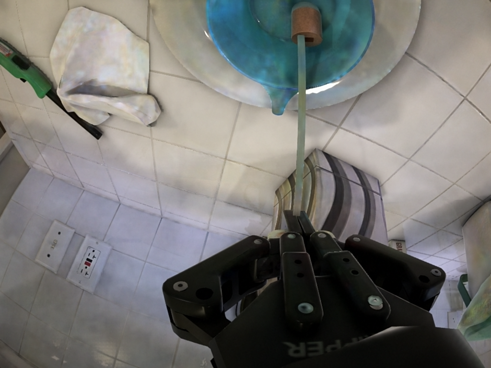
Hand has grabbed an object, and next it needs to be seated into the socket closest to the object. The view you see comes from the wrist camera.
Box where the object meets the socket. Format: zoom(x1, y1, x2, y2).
zoom(250, 0, 350, 100)
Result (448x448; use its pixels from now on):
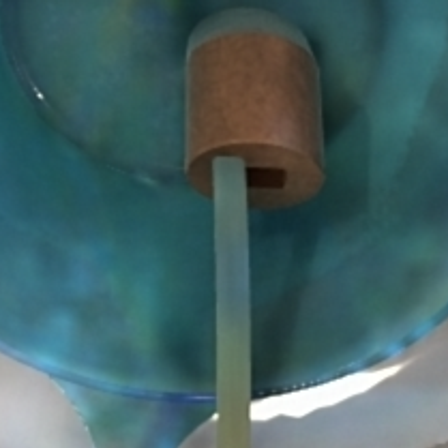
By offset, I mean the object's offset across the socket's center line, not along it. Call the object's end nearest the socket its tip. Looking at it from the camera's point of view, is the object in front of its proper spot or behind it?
front
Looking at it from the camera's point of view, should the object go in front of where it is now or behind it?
behind
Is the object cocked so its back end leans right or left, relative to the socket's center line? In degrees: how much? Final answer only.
right, 1°
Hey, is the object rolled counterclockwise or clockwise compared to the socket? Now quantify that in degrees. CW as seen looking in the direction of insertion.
Unclear from this view: somewhere between 24° clockwise and 7° counterclockwise. I'd look again from closer, or from another side.
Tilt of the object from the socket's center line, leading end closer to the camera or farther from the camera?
closer
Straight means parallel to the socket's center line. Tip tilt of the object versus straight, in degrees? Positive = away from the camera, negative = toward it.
-7°
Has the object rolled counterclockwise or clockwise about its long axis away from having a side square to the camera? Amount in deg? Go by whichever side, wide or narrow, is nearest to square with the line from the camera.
Unclear from this view: probably between 12° clockwise and 18° counterclockwise. I'd look again from closer, or from another side.
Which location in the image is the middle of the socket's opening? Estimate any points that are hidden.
[255, 177]
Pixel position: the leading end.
[228, 158]
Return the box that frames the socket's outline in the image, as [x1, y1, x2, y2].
[223, 166, 287, 189]
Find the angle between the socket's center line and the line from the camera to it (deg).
59°
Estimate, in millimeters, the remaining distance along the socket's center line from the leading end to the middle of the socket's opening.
0.7 mm
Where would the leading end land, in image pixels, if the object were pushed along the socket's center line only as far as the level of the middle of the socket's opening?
[228, 154]
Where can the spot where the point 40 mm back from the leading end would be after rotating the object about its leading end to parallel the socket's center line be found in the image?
[226, 404]
